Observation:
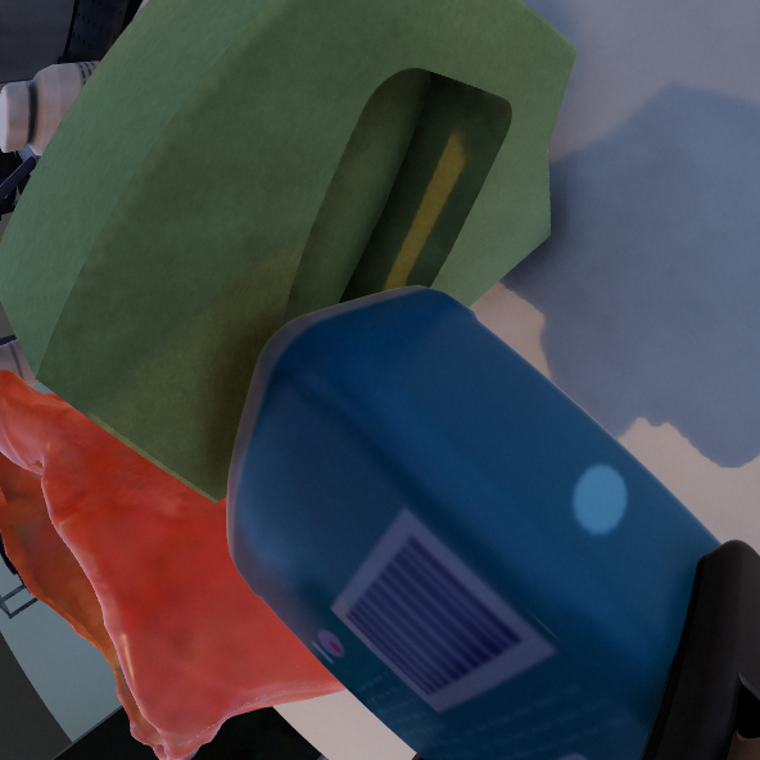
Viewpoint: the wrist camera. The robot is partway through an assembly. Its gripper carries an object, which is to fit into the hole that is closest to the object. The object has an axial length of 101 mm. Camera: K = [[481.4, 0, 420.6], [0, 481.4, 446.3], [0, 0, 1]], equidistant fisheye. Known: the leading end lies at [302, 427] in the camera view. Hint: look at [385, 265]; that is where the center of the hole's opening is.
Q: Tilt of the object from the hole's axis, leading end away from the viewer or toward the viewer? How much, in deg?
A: Away, 1°
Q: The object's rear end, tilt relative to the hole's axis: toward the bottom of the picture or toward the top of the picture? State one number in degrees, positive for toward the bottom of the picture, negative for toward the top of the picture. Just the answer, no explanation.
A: 1
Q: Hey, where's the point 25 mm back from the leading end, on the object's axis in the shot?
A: [411, 537]
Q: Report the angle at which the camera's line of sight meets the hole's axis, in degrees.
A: 62°
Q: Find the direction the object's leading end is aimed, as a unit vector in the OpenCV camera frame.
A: [-0.71, -0.67, 0.20]
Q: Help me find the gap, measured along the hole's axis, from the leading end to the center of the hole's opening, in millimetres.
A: 8 mm
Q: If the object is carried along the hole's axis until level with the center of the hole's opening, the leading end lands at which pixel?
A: [272, 397]
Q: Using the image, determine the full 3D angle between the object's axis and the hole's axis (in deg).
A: 1°
